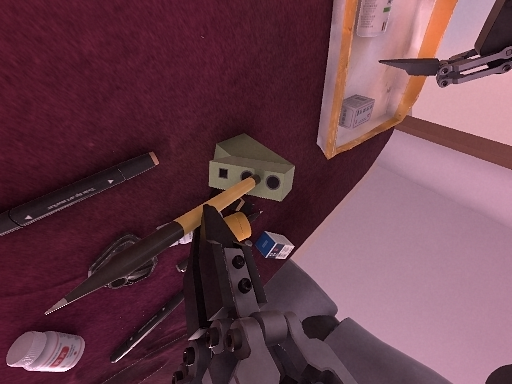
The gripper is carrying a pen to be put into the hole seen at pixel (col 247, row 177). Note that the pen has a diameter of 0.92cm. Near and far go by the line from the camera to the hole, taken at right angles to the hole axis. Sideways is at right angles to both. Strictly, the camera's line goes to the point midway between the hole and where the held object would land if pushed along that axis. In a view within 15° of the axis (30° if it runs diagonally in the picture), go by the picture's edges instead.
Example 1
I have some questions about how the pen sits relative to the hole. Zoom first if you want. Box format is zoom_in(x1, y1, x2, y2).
zoom_in(200, 160, 300, 260)
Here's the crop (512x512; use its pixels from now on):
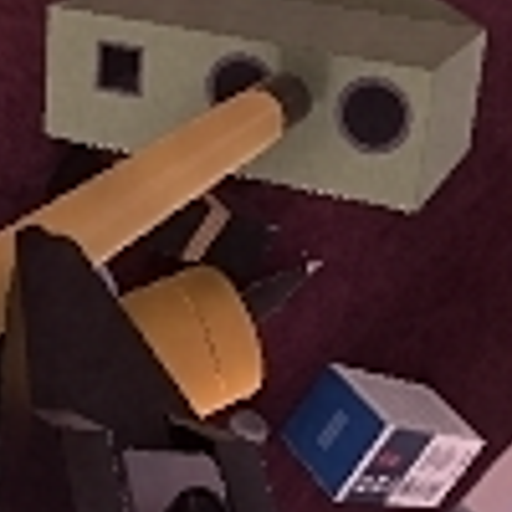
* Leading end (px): [288, 97]
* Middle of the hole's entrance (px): [241, 91]
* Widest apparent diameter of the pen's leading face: 56 px
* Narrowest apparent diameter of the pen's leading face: 48 px
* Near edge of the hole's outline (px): [266, 77]
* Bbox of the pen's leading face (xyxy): [263, 71, 313, 124]
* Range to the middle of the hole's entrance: 19.2 cm
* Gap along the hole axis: 0.6 mm
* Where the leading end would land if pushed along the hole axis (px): [289, 97]
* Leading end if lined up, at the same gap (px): [240, 91]
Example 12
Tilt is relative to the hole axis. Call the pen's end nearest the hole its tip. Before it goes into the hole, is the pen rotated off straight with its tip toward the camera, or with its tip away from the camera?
It's rotated with its tip toward the camera.
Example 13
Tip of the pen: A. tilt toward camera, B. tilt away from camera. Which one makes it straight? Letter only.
B
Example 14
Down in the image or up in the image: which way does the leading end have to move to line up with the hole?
Up
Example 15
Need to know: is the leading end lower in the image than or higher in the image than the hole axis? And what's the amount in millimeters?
4.6 mm lower
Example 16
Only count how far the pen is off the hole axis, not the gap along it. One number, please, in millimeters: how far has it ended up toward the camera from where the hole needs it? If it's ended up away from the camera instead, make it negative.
+7.2 mm
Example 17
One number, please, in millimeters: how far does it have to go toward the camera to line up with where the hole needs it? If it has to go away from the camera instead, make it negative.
-7.2 mm
